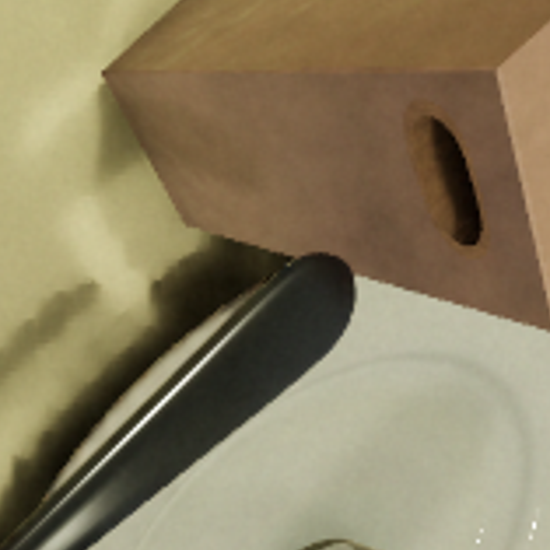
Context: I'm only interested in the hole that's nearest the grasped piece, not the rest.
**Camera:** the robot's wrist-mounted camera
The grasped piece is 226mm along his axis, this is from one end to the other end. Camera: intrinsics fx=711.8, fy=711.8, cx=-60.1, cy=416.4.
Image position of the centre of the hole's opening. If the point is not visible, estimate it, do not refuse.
[447, 184]
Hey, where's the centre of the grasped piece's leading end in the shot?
[350, 271]
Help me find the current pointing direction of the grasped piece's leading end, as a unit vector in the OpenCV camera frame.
[0.74, -0.67, 0.00]
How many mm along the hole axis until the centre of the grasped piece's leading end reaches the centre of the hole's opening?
13 mm
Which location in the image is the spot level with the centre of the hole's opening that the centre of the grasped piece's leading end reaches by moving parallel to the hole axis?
[409, 220]
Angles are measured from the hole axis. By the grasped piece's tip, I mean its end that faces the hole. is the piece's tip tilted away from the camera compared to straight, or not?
yes
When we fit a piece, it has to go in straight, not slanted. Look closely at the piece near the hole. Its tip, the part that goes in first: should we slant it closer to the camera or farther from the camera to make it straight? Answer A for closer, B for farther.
A
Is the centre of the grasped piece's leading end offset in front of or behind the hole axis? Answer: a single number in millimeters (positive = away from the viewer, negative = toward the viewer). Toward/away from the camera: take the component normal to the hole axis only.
+13
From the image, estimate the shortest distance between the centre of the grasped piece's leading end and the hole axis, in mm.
13
